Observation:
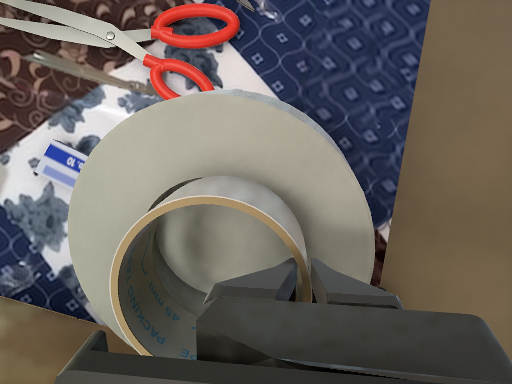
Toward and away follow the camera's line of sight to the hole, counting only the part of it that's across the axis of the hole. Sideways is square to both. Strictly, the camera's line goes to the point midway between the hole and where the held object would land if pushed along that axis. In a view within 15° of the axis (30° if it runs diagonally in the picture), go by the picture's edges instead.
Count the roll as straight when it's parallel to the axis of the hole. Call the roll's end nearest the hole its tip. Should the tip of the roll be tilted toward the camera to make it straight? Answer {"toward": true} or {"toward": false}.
{"toward": true}
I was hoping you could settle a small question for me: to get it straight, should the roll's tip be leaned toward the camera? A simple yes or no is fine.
Yes
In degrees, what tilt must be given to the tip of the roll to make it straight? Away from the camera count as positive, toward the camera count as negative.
-5°
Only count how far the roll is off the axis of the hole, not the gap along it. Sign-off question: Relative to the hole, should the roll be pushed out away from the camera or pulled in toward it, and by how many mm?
Out away from the camera, 5 mm
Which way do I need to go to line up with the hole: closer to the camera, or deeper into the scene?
Deeper into the scene.
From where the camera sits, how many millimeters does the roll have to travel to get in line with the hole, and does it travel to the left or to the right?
5 mm, to the left
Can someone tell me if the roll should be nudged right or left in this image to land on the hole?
It should be nudged left.
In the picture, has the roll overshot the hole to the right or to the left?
It has overshot to the right.
